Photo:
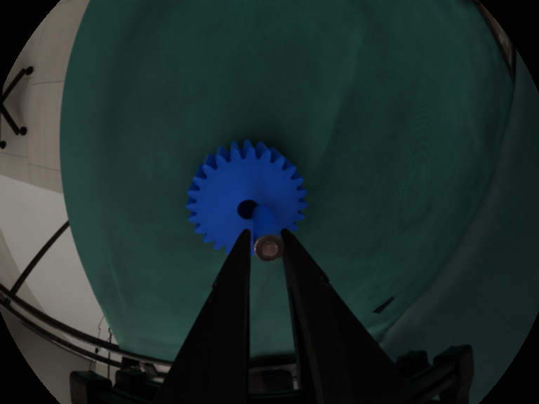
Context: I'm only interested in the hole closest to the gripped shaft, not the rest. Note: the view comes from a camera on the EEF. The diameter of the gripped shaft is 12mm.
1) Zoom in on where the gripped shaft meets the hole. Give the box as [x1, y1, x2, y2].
[180, 170, 300, 290]
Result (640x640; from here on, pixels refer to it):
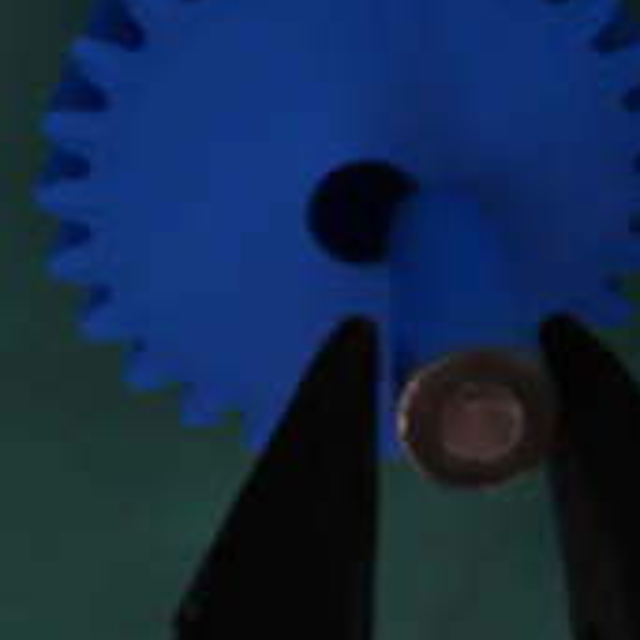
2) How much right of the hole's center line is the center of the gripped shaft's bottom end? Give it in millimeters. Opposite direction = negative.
7.6
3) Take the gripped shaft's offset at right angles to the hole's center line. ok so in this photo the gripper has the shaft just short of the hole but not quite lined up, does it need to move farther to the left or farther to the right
farther to the left
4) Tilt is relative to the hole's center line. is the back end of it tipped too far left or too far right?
left
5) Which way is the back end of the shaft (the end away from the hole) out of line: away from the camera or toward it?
Toward it
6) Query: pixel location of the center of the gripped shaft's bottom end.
[439, 235]
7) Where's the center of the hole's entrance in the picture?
[367, 213]
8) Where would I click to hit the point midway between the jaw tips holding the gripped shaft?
[457, 331]
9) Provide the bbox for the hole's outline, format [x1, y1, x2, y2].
[311, 163, 422, 261]
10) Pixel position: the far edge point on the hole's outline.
[379, 259]
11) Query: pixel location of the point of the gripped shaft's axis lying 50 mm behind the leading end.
[479, 423]
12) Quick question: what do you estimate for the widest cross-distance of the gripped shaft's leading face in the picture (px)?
104 px
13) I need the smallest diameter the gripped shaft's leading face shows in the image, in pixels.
99 px
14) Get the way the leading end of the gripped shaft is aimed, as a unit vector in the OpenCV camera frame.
[-0.09, -0.21, 0.97]
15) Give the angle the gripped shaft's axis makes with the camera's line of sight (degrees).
15.9°
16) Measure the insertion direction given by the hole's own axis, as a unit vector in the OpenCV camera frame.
[-0.19, -0.44, 0.88]
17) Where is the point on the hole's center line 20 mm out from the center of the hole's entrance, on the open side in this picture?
[385, 304]
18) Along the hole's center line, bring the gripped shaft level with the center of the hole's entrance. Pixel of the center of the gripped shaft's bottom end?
[428, 202]
